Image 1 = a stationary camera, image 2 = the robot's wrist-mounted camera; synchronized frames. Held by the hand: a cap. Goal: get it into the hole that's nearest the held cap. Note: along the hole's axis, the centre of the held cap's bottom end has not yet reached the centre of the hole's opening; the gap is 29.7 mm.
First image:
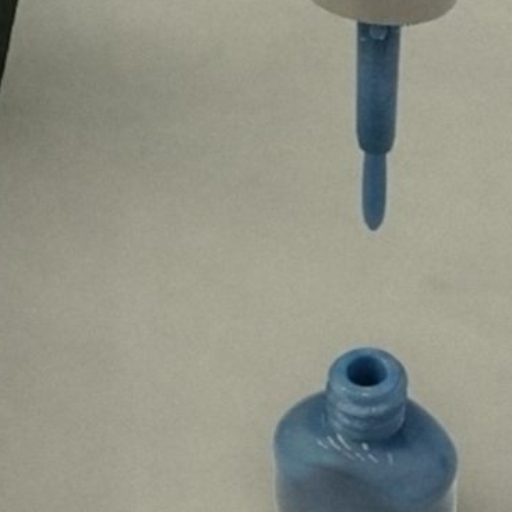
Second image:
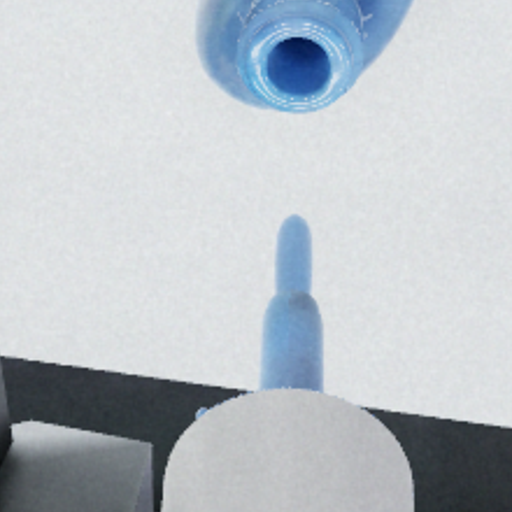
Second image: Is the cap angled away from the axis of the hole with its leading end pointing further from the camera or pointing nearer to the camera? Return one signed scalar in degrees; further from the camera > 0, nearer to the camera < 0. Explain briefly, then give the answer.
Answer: Leading end at (294, 220)
30 mm back along its center line: (289, 447)
If it were straight, that would be at (262, 442)
The difference has a component of 0.6 px further from the camera
At about 11.53 px/mm, that's 0.6 / 11.53 = 0.1 mm
Its tail end leans asin(0.1 / 30) = 0° that way
Answer: 0
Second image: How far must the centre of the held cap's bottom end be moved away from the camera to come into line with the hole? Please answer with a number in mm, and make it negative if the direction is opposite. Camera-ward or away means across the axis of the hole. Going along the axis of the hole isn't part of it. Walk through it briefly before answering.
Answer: The second image: leading end at (294, 220), hole at (298, 67)
The first image: leading end at (373, 227), hole at (367, 370)
Let g be the gap along the axis, d the offset away from the second image's camera, and s the offset to the right in the second image
s ≈ 1.9 mm
In the second image it looks 12.8 mm out along the axis: 0.44 g + 0.9 d - 0.01 s = 12.8
In the first image it looks 18.9 mm out along the axis: 0.68 g - 0.11 d - 0.72 s = 18.9
Solving: g = 29.8 mm, d = -0.3 mm
Answer: 0.3
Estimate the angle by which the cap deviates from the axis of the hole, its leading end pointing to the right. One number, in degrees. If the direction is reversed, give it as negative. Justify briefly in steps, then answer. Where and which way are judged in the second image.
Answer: Leading end at (294, 220)
30 mm back along its center line: (289, 447)
If it were straight, that would be at (262, 442)
The difference has a component of 27.5 px to the right
At about 14.45 px/mm, that's 27.5 / 14.45 = 1.9 mm
Its tail end leans asin(1.9 / 30) = 4° that way, so its leading end points to the left
Answer: -4
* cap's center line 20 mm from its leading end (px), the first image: (377, 99)
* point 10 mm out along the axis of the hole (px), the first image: (367, 324)
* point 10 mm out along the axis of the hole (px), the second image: (290, 113)
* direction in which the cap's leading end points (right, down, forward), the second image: [0.02, -0.47, 0.88]
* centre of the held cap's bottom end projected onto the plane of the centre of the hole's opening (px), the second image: (317, 67)
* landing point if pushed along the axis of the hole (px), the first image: (370, 379)
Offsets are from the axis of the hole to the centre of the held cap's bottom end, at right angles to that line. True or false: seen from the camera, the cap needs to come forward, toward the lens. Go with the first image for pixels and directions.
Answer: False
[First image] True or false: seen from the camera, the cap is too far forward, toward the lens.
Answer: True
